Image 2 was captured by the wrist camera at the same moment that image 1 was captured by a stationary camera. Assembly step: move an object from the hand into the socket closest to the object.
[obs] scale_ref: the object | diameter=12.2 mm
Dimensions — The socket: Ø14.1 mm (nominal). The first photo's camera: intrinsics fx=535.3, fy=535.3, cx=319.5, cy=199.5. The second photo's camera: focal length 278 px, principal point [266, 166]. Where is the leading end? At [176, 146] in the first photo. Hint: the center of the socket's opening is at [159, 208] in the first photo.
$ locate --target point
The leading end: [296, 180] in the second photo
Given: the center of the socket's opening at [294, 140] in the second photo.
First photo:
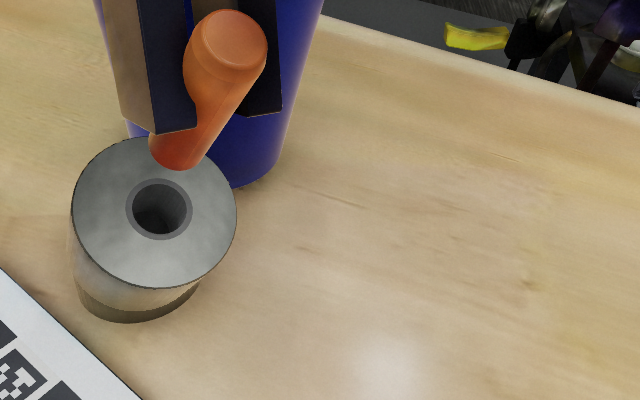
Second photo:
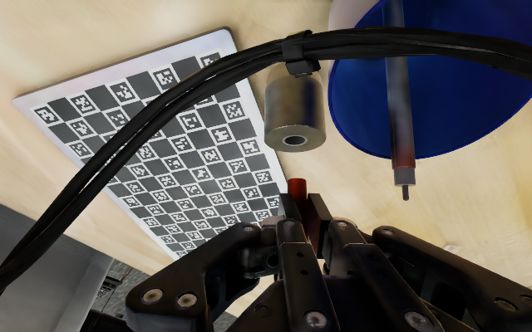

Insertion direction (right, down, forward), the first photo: [-0.43, 0.32, 0.84]
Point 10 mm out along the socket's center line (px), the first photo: [167, 196]
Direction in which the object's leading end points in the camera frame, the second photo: [0.01, -0.94, 0.33]

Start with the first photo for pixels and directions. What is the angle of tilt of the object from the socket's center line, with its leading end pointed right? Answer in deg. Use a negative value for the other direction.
-0.7
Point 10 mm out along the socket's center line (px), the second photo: [295, 153]

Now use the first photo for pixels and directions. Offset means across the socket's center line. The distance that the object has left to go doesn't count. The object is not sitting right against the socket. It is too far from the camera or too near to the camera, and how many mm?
Too far from the camera, by 3.3 mm.

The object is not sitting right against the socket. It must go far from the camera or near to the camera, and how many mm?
Near to the camera, by 3.3 mm.
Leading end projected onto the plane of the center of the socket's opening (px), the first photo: [152, 192]
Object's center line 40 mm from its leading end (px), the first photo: [230, 45]

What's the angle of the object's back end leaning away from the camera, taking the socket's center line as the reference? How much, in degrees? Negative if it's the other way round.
-0.7
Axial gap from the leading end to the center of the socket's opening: 30.3 mm
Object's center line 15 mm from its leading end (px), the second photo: [297, 203]
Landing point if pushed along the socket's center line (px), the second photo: [295, 137]

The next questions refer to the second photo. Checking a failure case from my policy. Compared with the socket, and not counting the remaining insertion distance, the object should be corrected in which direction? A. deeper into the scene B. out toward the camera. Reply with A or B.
A

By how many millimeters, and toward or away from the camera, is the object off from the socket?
4.8 mm toward the camera.
